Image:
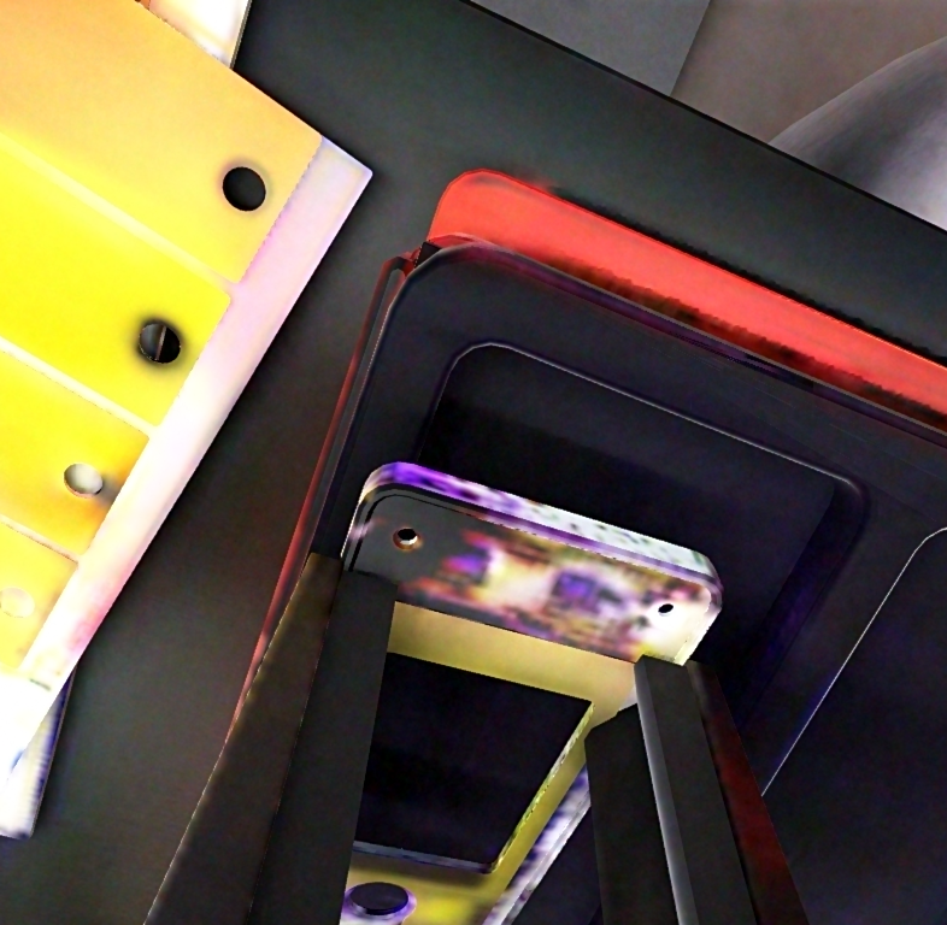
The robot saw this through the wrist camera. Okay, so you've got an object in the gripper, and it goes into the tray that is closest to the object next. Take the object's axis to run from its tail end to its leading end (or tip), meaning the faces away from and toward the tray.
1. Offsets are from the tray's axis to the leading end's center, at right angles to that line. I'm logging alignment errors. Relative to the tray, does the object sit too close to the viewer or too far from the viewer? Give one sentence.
It sits too close to the viewer.

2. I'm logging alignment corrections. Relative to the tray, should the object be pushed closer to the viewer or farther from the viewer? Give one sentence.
It should be pushed farther from the viewer.

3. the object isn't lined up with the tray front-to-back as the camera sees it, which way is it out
forward, toward the camera

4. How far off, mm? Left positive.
13.3 mm

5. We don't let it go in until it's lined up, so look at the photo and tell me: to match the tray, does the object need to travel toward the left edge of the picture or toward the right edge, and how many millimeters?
Toward the right edge, 13.3 mm

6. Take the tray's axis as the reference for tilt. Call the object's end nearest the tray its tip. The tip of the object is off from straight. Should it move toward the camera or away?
away

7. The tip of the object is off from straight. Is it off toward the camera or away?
toward

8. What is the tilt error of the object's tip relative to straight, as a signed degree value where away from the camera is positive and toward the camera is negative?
-10°
